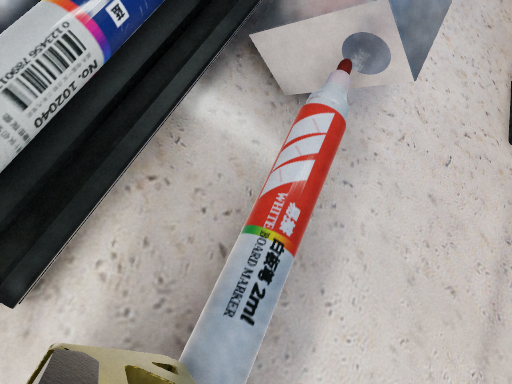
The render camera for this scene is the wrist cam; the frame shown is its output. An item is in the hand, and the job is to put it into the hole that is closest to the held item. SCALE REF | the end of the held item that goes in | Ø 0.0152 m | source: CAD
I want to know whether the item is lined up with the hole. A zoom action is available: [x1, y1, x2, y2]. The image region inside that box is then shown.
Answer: [200, 0, 420, 220]
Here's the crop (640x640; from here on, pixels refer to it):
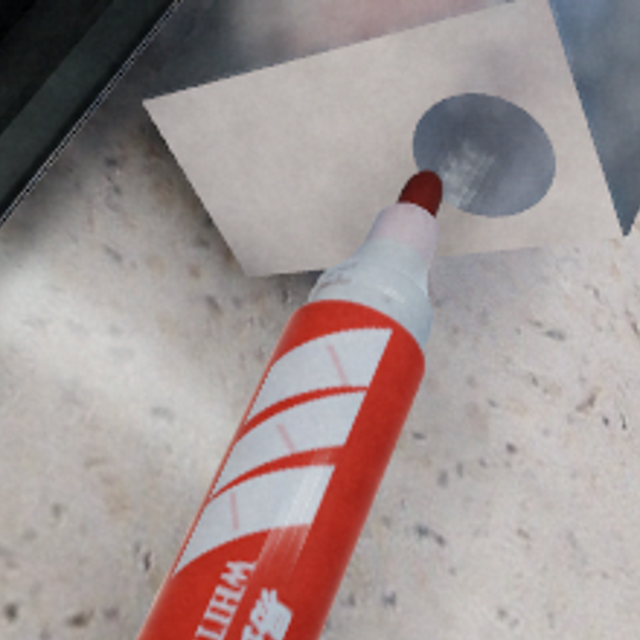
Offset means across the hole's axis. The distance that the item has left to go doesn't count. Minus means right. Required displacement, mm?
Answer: -4.0 mm
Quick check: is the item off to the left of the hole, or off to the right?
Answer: It's off to the left.
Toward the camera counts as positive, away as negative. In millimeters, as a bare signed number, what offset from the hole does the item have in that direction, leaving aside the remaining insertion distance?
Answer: -4.1
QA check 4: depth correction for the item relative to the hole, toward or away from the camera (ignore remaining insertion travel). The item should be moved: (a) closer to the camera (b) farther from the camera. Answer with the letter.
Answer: a
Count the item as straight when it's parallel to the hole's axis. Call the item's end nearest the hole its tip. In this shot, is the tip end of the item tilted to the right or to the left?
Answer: It's tilted to the left.
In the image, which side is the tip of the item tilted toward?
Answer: Left
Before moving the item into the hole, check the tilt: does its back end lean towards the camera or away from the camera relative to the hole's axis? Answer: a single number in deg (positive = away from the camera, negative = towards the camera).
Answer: 0
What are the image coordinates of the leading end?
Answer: (430, 175)
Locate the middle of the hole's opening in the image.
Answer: (482, 158)
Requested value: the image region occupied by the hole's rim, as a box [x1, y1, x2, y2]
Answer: [412, 93, 555, 216]
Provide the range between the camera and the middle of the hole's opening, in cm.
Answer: 13.5 cm
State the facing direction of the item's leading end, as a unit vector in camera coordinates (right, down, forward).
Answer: [0.40, -0.83, 0.39]
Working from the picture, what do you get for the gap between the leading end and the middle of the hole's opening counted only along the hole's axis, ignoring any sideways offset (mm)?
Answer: 1.5 mm
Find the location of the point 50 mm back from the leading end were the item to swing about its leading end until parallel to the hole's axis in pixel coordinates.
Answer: (232, 517)
